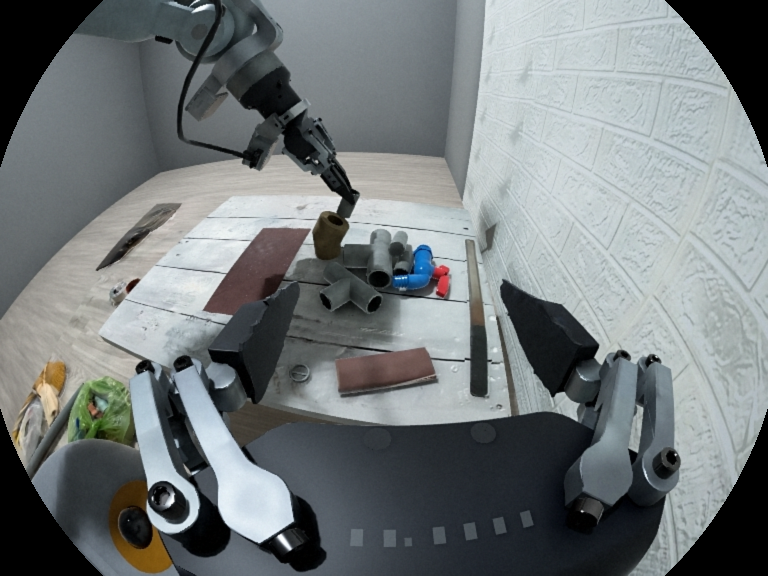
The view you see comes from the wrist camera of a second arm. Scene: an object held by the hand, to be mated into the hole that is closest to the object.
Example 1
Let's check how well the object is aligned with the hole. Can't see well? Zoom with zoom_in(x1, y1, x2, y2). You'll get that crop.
zoom_in(300, 150, 400, 250)
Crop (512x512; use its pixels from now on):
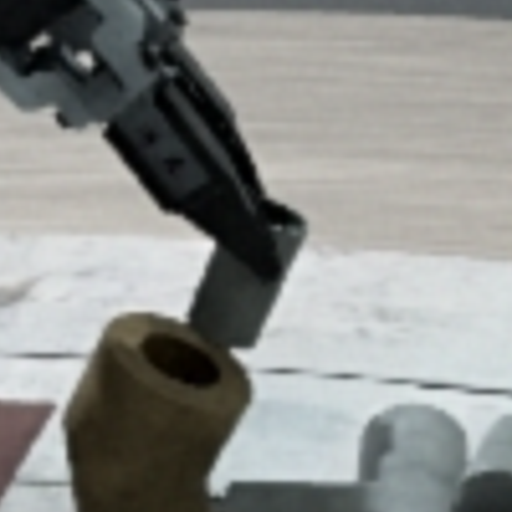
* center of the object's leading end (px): (221, 330)
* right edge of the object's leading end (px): (256, 345)
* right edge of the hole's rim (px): (219, 380)
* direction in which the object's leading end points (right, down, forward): [-0.43, 0.71, 0.56]
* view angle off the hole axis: 63°
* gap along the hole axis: 7.6 mm
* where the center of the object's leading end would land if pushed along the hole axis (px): (209, 351)
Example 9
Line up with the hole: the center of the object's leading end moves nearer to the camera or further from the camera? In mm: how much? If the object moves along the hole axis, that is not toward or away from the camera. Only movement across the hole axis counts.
Hard to tell from this view: somewhere between 18.0 mm nearer and 5.0 mm nearer. I'd look again from closer, or from another side.
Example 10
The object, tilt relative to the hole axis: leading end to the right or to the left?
right
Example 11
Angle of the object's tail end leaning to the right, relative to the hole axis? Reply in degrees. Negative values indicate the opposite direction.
-5
